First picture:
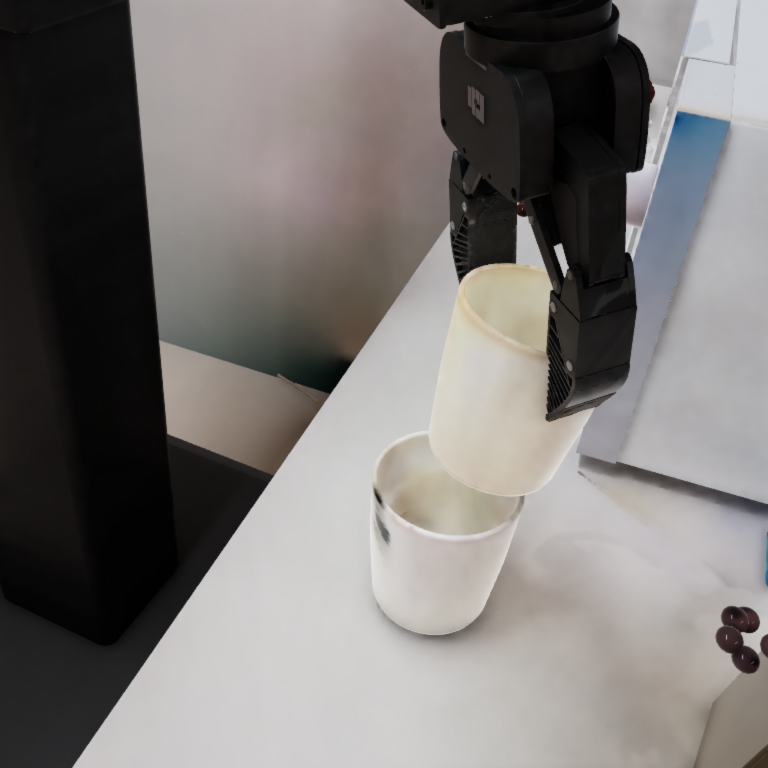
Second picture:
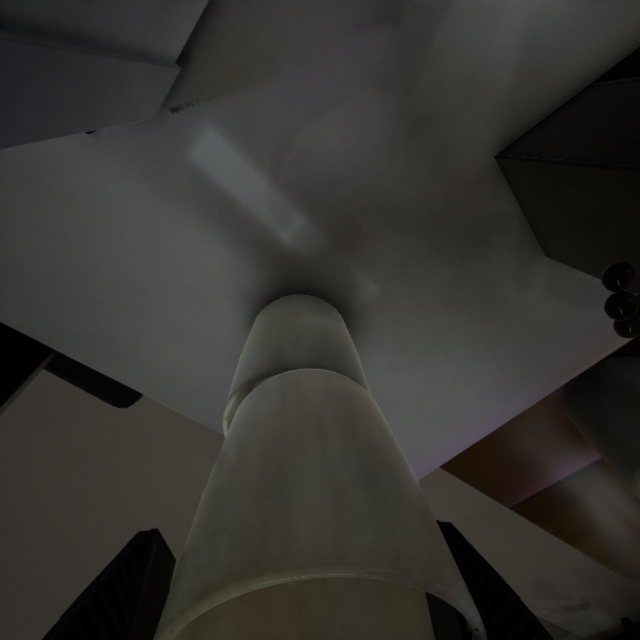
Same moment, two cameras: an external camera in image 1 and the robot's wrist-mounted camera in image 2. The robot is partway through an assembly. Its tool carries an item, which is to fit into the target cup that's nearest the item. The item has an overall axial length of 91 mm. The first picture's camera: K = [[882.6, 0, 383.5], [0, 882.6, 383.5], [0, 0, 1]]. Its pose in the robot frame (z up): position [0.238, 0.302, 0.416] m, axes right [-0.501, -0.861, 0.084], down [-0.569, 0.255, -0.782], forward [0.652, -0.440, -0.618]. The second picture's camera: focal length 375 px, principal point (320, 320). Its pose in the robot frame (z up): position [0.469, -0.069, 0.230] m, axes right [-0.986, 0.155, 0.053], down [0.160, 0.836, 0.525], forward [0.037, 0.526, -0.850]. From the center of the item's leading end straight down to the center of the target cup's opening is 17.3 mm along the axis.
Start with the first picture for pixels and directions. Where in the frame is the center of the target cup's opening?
(448, 480)
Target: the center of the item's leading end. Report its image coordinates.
(489, 454)
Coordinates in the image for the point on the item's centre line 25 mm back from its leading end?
(503, 417)
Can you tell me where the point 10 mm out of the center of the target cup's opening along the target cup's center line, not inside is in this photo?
(451, 466)
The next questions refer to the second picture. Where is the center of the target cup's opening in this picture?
(300, 428)
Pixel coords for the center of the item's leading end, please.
(307, 427)
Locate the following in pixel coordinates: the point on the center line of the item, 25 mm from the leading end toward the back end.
(310, 469)
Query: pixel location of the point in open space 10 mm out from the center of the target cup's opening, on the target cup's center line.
(300, 443)
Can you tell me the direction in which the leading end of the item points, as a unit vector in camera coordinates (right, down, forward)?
[-0.07, -0.40, 0.91]
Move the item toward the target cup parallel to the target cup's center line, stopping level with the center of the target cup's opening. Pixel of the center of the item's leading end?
(307, 401)
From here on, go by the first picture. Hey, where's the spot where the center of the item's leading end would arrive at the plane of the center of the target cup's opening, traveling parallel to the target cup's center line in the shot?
(484, 477)
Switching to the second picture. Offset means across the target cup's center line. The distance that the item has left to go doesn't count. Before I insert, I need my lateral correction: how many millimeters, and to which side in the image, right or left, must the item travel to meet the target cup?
3.6 mm, left
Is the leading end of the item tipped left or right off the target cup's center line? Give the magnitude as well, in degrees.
0.7° left
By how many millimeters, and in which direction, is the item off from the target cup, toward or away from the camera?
19.3 mm toward the camera
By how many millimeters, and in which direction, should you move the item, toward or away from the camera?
19.3 mm away from the camera
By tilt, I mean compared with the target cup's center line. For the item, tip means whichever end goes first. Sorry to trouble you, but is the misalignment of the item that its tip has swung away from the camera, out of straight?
Yes
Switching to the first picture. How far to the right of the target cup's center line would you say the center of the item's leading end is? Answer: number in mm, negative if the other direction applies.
18.2
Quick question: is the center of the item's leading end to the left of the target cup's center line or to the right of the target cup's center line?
right
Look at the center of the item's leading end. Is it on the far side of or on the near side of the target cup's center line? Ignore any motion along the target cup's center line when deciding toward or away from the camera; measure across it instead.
far side
